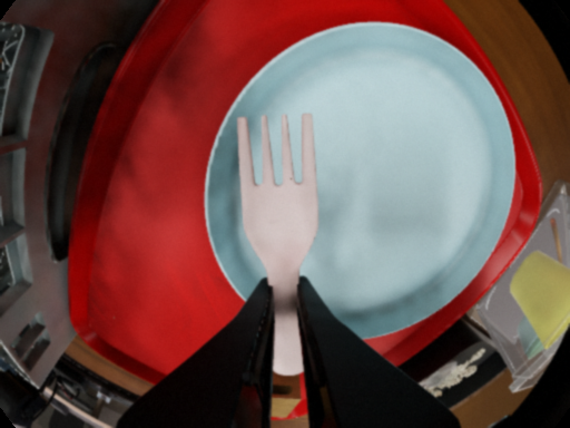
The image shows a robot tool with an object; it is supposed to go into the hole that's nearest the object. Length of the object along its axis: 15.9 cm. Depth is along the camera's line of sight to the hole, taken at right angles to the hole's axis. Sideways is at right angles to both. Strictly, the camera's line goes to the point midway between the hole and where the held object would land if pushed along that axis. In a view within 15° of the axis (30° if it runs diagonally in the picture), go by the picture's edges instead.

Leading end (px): (289, 373)
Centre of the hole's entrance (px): (276, 389)
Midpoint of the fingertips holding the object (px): (284, 289)
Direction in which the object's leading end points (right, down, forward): [0.04, 0.87, 0.49]
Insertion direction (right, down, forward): [-0.21, 0.89, 0.40]
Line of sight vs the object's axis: 22.3 degrees
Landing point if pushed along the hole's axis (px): (282, 386)
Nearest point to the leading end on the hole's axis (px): (282, 377)
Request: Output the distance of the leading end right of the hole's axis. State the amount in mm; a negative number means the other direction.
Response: 3
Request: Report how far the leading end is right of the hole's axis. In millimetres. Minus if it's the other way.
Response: 3
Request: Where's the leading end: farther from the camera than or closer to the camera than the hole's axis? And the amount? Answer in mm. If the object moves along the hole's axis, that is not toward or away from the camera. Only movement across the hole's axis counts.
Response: 5 mm farther
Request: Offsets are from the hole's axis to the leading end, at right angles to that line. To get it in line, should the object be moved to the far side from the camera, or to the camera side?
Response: To the camera side, 5 mm.
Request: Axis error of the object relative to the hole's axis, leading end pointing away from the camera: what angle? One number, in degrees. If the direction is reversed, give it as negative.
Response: 10.7
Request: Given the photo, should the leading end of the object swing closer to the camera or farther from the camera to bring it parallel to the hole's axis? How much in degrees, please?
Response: 10.7 degrees closer
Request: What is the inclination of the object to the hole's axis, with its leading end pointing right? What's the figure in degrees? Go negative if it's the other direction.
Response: 11.1
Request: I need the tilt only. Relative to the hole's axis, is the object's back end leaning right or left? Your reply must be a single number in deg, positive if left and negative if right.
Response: 11.1
